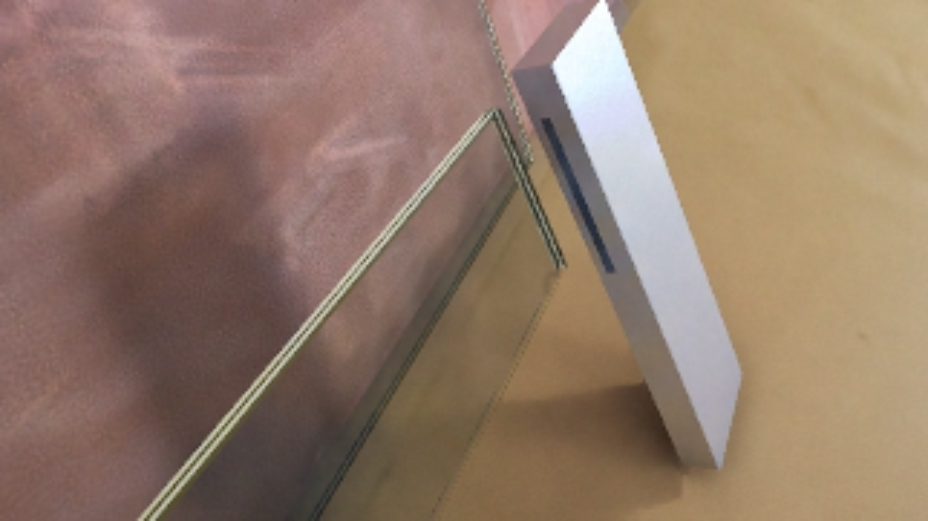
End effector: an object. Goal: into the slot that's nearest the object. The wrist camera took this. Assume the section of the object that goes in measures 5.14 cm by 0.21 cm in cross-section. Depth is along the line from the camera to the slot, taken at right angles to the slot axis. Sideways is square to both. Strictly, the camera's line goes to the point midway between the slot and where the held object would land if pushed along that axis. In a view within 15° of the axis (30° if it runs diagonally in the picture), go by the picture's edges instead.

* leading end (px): (532,188)
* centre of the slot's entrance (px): (579,199)
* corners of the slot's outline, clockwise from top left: (540,119), (549,117), (616,272), (606,273)
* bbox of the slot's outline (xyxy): [540, 117, 616, 273]
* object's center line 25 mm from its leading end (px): (491,251)
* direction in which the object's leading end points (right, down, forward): [0.41, -0.51, 0.75]
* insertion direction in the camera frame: [0.41, -0.53, 0.74]
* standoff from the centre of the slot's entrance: 8 mm
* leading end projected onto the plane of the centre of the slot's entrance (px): (544,169)
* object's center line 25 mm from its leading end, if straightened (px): (491,252)
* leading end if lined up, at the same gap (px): (569,219)

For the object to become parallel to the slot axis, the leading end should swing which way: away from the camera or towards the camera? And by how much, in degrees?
1.0° towards

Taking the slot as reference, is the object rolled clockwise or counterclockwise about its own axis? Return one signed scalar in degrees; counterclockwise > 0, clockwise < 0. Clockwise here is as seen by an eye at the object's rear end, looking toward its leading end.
-0.1
